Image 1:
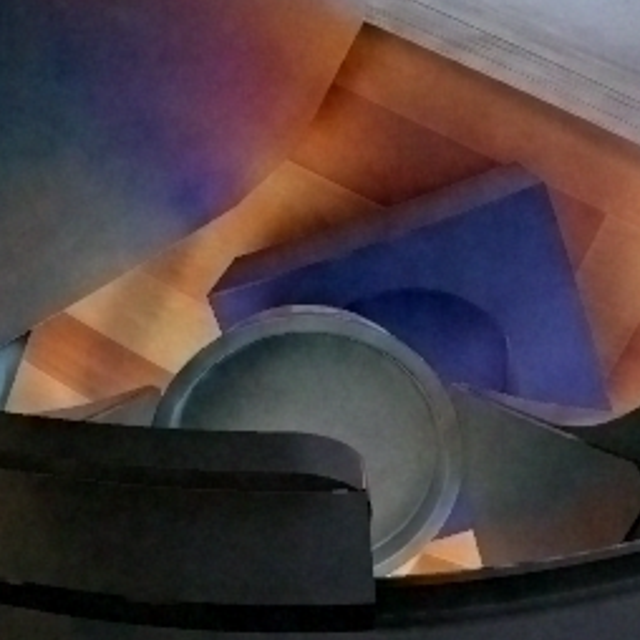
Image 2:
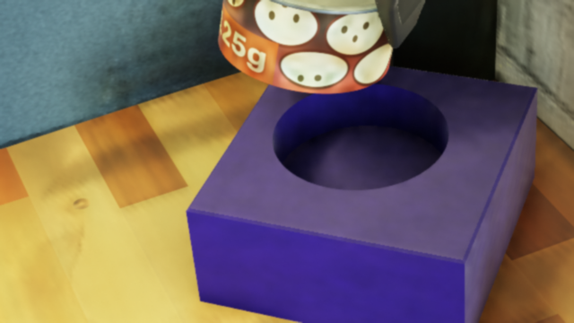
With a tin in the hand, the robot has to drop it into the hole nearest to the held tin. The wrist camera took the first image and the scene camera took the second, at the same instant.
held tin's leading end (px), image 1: (305, 423)
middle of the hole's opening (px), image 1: (408, 391)
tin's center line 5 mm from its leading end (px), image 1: (305, 428)
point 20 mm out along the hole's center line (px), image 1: (410, 424)
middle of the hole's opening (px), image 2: (360, 134)
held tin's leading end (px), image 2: (304, 50)
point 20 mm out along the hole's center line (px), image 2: (357, 88)
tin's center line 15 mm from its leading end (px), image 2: (310, 12)
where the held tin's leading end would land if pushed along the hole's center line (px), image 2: (308, 106)
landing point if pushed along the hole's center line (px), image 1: (314, 382)
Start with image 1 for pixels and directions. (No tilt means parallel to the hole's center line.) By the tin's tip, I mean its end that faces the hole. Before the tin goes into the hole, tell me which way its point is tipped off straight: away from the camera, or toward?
Away
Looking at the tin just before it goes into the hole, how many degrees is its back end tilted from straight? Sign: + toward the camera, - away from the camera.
+13°
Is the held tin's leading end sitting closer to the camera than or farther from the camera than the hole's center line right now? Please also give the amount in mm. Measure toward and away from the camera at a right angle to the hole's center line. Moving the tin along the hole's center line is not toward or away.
closer, 1.5 mm
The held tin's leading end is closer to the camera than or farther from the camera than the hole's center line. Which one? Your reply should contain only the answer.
closer
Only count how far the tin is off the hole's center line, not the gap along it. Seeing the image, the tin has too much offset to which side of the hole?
The left
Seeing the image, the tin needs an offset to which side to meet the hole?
The right
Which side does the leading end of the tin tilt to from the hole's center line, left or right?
left
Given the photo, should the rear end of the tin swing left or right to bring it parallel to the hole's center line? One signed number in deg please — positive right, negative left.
-5
